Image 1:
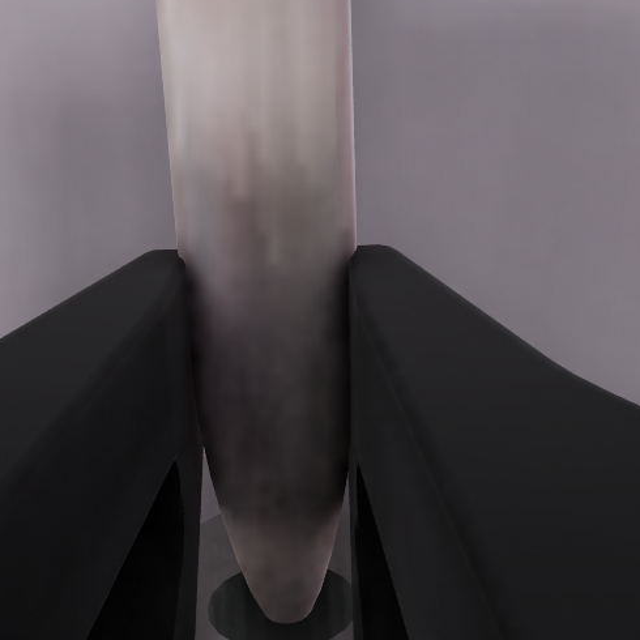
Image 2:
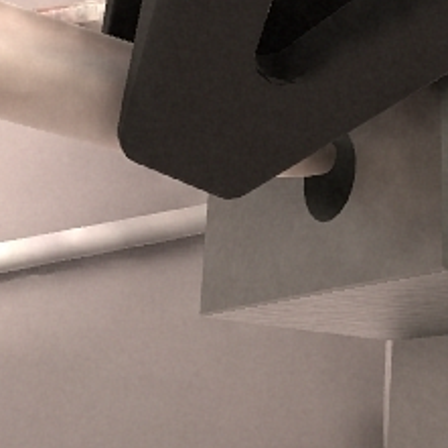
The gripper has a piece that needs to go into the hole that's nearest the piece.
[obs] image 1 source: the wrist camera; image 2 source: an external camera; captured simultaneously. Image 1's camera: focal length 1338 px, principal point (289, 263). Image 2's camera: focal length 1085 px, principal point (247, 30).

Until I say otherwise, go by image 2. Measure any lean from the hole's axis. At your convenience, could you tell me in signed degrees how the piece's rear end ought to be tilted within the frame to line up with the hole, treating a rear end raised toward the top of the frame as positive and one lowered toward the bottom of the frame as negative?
-4°

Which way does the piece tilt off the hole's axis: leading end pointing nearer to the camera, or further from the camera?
further

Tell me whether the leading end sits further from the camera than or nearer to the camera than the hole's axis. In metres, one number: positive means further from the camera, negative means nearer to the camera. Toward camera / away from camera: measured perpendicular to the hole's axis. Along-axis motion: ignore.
-0.0005

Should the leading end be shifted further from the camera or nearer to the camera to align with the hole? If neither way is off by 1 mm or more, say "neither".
neither

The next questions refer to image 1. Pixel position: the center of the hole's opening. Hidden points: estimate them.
(282, 604)

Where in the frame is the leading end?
(287, 607)

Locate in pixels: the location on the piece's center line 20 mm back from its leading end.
(273, 355)

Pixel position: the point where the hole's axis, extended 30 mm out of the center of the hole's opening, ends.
(258, 202)

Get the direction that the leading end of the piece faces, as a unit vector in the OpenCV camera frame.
[0.04, 0.91, 0.41]

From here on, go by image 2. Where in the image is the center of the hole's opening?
(328, 174)

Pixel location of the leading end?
(327, 158)

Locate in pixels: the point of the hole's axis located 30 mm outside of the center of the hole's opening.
(80, 123)

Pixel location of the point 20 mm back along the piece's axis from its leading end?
(172, 111)

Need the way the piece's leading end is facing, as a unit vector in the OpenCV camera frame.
[0.84, 0.30, 0.45]

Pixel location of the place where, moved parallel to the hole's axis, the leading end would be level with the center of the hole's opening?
(333, 159)

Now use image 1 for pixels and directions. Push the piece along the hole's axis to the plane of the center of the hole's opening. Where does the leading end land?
(287, 618)

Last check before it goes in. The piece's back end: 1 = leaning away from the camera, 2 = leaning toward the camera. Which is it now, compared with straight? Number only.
2

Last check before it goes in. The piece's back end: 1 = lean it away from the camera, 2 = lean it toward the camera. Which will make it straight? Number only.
1

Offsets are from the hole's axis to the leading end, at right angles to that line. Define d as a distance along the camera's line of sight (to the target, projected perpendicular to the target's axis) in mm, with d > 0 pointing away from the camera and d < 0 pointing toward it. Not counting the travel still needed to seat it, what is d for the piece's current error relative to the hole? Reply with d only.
-1.7
